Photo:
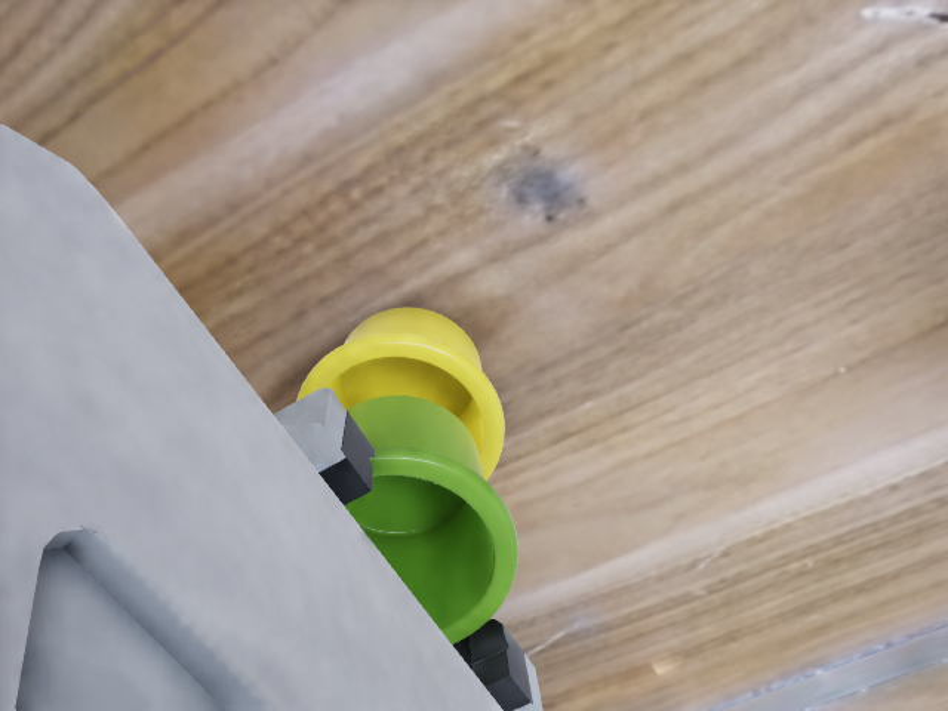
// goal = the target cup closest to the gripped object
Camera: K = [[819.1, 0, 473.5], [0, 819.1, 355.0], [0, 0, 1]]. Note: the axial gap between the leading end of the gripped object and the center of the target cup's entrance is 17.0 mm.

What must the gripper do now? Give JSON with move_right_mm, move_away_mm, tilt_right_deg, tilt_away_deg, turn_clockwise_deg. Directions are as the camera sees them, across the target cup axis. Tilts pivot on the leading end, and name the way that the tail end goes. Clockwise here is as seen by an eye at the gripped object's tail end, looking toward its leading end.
{"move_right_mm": -1.5, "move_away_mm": 1.5, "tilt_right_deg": -3, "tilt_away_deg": 2, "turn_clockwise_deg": 0}
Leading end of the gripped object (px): x=398, y=466
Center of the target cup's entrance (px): x=398, y=434
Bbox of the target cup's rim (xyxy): [313, 357, 483, 504]
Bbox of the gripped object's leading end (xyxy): [316, 394, 479, 533]
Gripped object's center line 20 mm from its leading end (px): x=395, y=515
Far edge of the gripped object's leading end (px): x=385, y=533
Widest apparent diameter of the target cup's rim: 172 px
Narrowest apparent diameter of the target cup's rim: 146 px
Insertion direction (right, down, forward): [0.02, -0.43, 0.90]
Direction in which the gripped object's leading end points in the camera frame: [-0.05, -0.41, 0.91]
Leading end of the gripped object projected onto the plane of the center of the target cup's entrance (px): x=405, y=430
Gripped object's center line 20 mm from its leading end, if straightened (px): x=389, y=517
